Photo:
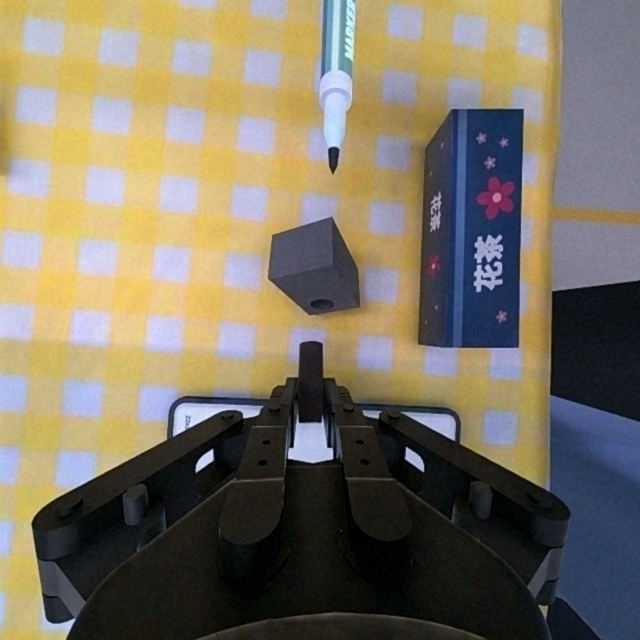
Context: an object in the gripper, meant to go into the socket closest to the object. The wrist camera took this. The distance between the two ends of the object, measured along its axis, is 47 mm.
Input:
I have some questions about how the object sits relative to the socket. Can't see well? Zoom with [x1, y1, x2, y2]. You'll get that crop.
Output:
[200, 240, 400, 440]
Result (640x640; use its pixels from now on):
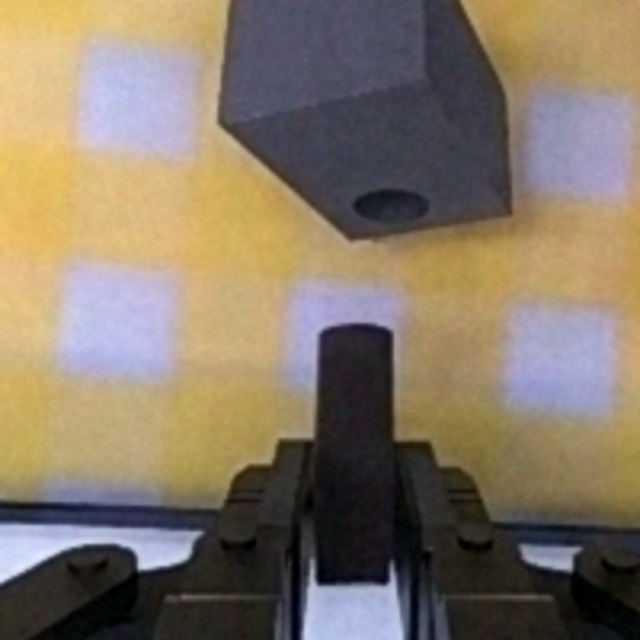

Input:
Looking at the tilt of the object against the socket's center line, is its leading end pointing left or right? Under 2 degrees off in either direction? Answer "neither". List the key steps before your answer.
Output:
Leading end at [355, 334]
30 mm back along its center line: [354, 485]
If it were straight, that would be at [351, 488]
The difference has a component of 3.2 px right
At about 5.39 px/mm, that's 3.2 / 5.39 = 0.6 mm
Its rear end leans asin(0.6 / 30) = 1° that way, so its leading end points left
=> neither

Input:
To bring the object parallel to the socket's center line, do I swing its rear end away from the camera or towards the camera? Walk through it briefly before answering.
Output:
If it were straight, the object would be seen about 73° from end-on
It's seen about 68° from end-on
Its rear end leans 73 - 68 = 5° towards the camera, so its leading end points away from the camera
=> Away
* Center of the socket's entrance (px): [391, 206]
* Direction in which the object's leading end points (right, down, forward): [-0.01, -0.89, 0.46]
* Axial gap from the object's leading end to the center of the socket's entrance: 27.9 mm
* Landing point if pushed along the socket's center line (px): [358, 209]
